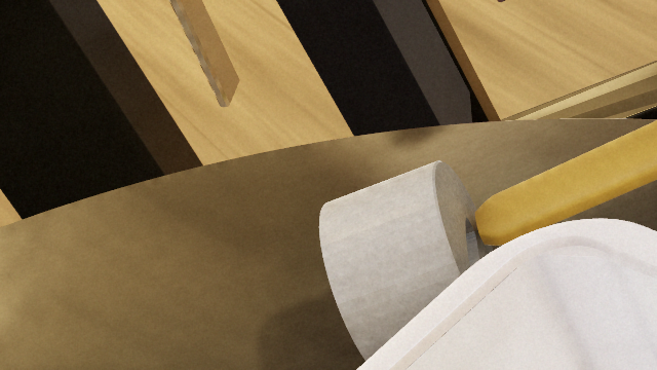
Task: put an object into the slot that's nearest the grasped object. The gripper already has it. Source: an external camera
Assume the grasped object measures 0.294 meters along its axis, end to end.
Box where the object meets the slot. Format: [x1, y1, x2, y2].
[367, 70, 657, 360]
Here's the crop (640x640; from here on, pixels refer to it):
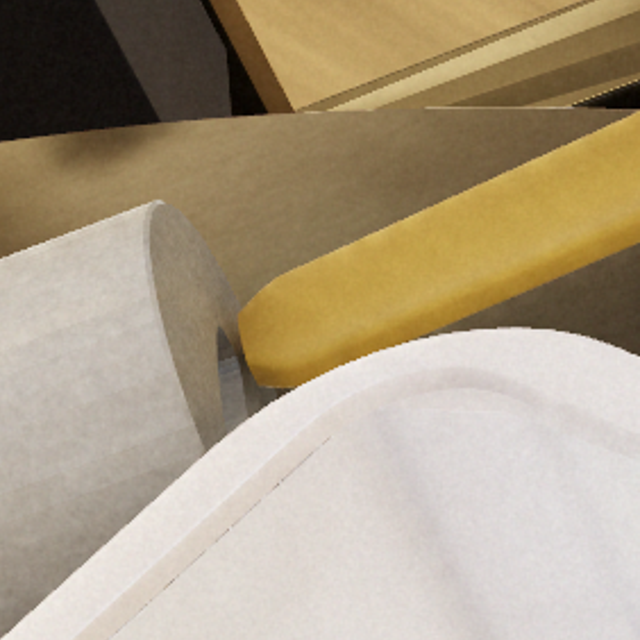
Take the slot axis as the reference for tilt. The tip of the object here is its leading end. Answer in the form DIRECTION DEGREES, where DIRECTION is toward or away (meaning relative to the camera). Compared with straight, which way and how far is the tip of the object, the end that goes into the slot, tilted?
toward 3
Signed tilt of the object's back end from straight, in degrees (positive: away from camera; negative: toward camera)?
+3°
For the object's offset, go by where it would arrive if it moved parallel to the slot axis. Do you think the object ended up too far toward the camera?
No
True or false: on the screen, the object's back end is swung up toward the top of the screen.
True
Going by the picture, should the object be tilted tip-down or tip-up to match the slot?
tip-up
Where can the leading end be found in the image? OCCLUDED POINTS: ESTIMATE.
(248, 350)
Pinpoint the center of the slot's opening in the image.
(233, 396)
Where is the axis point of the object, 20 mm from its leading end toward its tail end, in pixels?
(395, 289)
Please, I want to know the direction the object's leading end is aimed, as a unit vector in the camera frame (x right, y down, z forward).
[-0.90, 0.38, 0.21]
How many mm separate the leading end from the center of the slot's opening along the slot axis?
1.9 mm
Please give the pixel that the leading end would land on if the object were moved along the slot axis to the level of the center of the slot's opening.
(234, 355)
